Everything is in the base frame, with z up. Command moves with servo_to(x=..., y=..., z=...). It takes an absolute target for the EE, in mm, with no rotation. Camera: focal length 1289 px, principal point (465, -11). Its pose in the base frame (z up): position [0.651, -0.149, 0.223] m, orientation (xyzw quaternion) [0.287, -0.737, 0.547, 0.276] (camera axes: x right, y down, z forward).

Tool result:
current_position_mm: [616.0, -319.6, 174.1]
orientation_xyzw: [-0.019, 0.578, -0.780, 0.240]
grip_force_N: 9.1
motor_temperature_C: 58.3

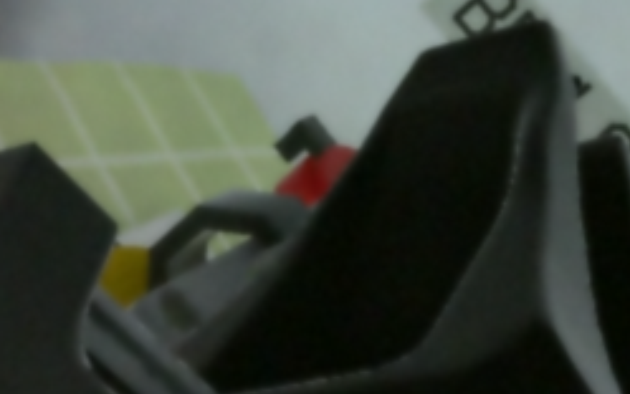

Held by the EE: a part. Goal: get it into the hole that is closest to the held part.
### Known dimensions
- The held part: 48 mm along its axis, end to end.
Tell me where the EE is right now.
[616.0, -319.6, 174.1]
